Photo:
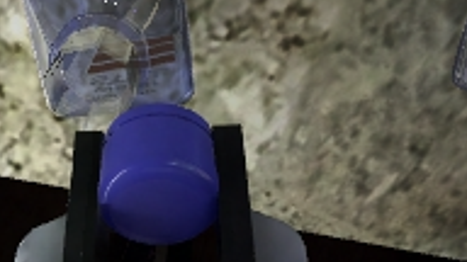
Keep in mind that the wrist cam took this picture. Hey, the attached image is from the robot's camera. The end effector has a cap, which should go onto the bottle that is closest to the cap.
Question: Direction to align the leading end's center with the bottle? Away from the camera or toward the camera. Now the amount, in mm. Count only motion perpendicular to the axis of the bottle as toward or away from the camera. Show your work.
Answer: Leading end at (159,148), bottle at (90,87)
Gap along the axis ≈ 4.8 mm
Pushed straight on, it lands at (160,140)
Its miss has a component of 39.0 px away from the camera
Scale that way ≈ 3.25 px/mm
Offset = 39.0 / 3.25 = 12.0 mm
=> toward, 12.0 mm
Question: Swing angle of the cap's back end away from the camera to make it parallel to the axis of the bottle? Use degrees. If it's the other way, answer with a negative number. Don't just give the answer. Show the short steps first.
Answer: If it were straight, the cap would be seen about 27° from end-on
It's seen about 42° from end-on
Its back end leans 42 - 27 = 15° away from the camera, so its leading end points toward the camera
=> -15
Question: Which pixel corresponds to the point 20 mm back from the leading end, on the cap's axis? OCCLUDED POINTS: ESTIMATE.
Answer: (159,202)
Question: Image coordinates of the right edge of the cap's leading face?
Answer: (214,156)
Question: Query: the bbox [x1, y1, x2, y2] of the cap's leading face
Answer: [103, 103, 216, 187]
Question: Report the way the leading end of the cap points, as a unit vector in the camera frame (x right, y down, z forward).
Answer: [0.00, -0.60, 0.80]
